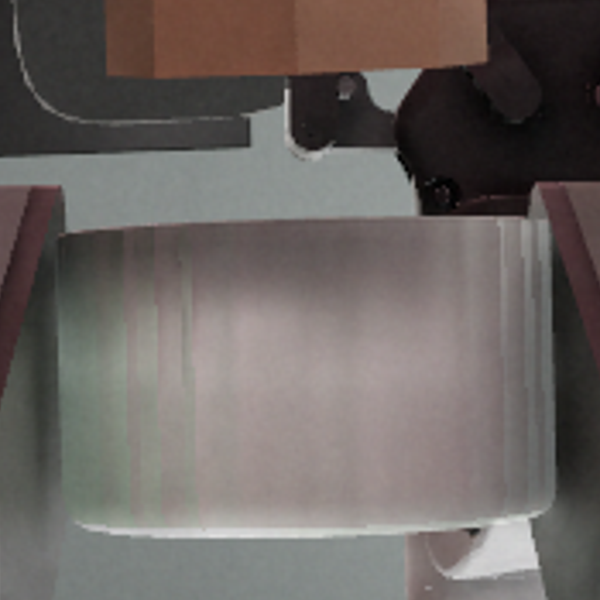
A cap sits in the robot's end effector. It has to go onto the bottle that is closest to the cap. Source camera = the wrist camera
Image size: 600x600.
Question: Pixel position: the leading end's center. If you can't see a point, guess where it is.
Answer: (304, 228)
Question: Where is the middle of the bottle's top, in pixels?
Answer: (298, 69)
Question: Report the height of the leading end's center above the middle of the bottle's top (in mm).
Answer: 8.9
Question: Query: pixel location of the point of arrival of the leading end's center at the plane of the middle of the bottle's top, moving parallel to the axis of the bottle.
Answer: (299, 74)
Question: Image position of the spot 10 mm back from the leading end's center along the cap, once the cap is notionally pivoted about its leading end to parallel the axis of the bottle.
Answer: (310, 403)
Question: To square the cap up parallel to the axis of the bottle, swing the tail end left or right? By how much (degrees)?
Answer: 0.3 degrees right
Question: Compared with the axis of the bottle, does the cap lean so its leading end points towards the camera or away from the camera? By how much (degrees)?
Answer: 7.3 degrees away
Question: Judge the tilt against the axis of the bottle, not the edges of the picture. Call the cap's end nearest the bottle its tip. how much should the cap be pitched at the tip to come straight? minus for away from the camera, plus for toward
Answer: +7.3°
